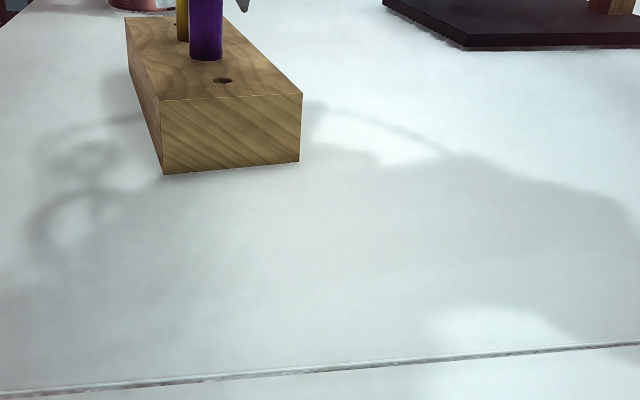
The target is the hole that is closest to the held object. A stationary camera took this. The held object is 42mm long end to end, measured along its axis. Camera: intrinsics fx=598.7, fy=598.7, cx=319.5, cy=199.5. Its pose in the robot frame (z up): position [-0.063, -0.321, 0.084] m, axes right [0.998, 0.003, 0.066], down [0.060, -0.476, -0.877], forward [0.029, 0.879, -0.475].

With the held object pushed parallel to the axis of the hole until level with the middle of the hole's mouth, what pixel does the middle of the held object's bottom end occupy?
(244, 81)
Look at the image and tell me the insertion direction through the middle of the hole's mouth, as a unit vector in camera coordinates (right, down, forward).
[-0.07, 0.88, 0.48]
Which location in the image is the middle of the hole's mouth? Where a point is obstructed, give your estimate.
(222, 80)
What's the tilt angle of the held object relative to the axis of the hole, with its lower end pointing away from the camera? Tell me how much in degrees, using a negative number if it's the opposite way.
4.8
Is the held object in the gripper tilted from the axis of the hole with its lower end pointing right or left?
Right
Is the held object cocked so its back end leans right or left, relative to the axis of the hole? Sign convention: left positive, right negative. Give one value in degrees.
9.2
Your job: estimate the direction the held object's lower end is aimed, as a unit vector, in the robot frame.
[0.15, 0.10, -0.98]
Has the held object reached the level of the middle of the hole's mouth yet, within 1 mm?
No
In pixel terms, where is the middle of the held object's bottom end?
(244, 12)
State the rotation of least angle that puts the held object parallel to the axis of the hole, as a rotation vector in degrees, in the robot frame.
[-6, 9, 0]
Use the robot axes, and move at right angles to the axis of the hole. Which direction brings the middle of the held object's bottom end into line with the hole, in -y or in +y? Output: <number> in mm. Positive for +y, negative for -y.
-0.1
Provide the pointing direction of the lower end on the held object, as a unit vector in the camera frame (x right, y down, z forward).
[0.08, 0.82, 0.56]
